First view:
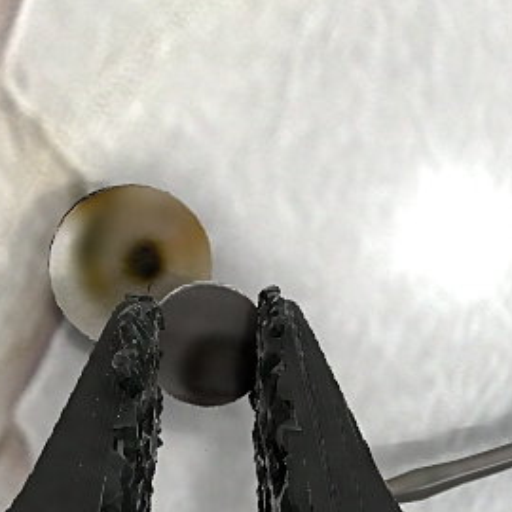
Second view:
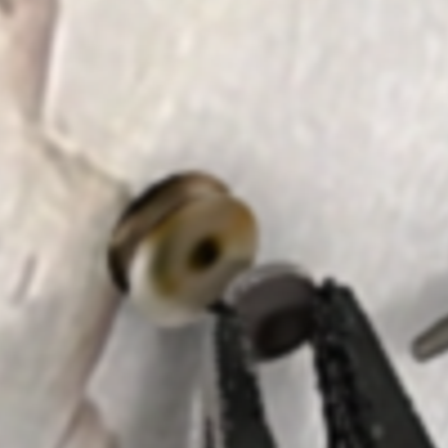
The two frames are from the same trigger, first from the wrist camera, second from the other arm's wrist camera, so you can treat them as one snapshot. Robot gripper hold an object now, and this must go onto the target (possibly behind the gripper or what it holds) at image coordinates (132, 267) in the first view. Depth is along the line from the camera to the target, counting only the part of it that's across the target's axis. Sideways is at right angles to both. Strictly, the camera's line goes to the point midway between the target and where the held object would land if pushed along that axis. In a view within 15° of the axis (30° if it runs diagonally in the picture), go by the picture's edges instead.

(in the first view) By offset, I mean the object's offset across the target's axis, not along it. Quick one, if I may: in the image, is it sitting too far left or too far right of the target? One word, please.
right

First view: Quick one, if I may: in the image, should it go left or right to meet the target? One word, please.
left

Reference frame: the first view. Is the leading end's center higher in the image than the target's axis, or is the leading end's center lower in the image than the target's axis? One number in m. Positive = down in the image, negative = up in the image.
0.010

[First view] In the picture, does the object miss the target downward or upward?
It misses downward in the picture.

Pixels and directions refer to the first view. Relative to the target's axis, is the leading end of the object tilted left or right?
Right

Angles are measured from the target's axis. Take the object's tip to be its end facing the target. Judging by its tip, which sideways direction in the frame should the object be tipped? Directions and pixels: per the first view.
Left
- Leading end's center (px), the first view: (207, 341)
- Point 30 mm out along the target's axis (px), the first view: (172, 299)
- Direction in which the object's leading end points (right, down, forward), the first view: [0.07, 0.04, 1.00]
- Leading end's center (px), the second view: (267, 304)
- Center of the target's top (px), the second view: (195, 262)
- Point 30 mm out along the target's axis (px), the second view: (288, 361)
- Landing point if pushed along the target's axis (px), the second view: (250, 287)
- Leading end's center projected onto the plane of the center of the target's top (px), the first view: (198, 333)

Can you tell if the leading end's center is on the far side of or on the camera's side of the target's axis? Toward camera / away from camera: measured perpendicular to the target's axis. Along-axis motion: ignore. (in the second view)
Far side

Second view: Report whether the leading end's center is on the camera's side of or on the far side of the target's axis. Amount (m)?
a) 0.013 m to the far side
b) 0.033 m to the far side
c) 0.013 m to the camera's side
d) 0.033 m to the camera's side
a
